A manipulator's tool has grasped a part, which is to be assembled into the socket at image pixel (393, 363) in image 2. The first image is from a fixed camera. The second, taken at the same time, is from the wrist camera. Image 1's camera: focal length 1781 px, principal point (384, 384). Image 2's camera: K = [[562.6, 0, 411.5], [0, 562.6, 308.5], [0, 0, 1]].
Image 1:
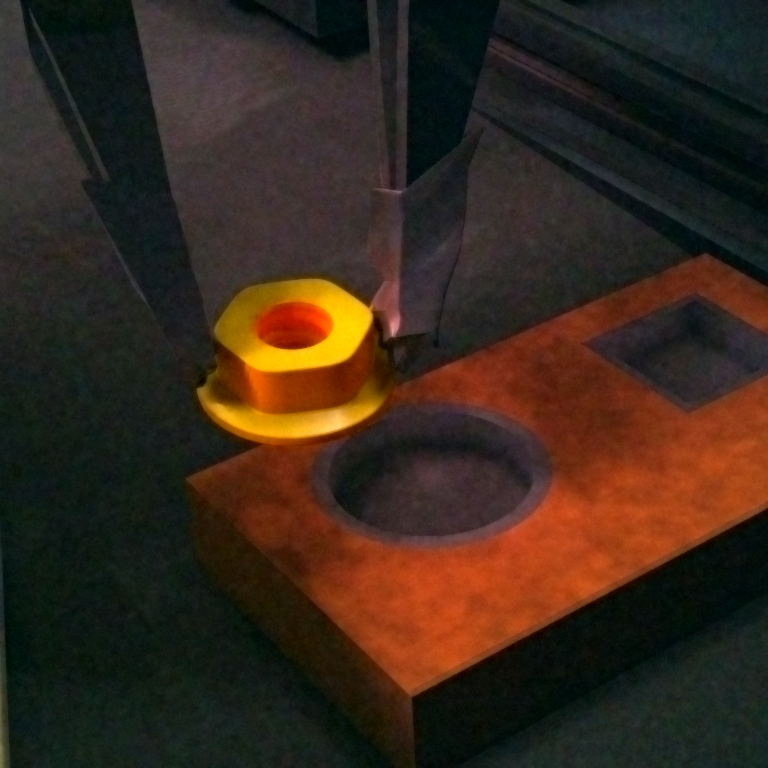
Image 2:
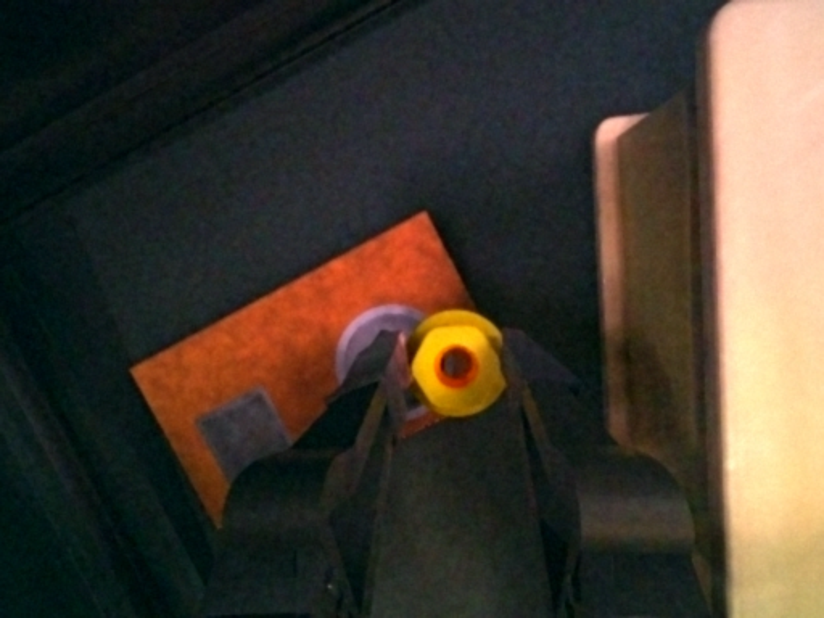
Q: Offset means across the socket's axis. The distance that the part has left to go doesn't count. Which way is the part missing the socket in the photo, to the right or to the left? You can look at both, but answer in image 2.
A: It's missing it to the right.
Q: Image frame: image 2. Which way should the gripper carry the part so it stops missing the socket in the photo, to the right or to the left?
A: It should carry it to the left.
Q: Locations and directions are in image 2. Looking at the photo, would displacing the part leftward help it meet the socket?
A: Yes
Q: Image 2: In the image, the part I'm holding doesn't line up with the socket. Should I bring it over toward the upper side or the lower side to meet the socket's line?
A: lower
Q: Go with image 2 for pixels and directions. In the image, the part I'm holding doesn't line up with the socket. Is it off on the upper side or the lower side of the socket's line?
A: upper
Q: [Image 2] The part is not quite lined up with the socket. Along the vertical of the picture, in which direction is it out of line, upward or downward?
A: Upward
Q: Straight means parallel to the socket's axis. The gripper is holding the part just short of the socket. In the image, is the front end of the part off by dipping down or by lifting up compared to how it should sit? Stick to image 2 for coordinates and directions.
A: down
